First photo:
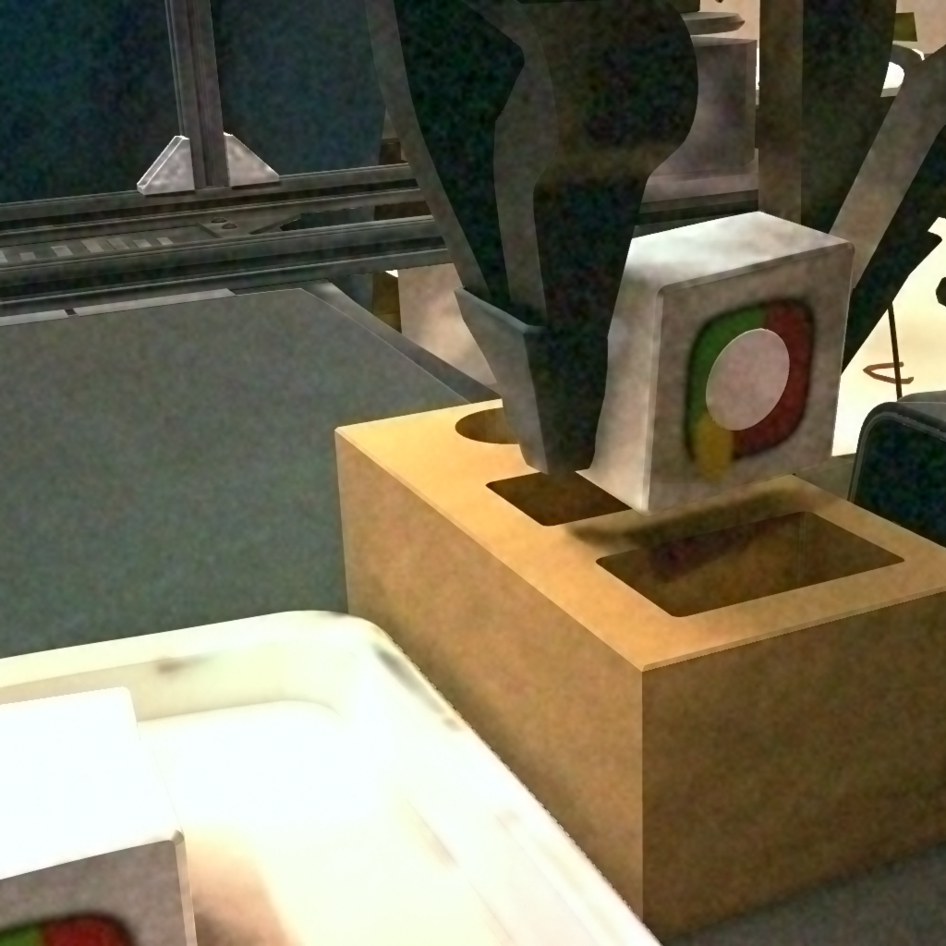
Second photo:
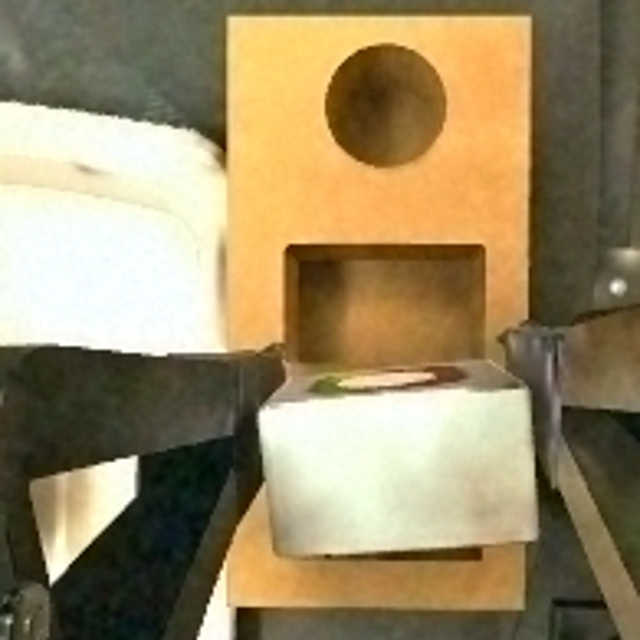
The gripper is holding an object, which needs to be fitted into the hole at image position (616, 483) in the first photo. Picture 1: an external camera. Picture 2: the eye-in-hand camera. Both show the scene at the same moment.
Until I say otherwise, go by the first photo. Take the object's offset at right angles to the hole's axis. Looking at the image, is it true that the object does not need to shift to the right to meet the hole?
Yes
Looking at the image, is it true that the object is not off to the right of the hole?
No
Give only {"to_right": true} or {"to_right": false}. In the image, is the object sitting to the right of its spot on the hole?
{"to_right": true}
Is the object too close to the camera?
Yes.
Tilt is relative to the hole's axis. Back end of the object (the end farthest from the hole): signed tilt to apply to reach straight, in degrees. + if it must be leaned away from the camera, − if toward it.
5.2°
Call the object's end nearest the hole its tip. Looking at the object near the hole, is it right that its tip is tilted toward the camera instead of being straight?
No
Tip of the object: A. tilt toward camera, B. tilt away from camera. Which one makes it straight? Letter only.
A
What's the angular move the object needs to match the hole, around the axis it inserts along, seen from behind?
5.5 degrees clockwise
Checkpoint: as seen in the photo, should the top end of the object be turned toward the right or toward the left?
left
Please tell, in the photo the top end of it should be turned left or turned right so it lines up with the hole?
left
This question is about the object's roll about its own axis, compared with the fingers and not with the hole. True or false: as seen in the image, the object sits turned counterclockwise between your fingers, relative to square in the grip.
True
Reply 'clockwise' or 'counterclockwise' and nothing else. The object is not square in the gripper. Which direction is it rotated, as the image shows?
counterclockwise
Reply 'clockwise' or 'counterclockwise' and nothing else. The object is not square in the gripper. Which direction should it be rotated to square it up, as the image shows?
clockwise
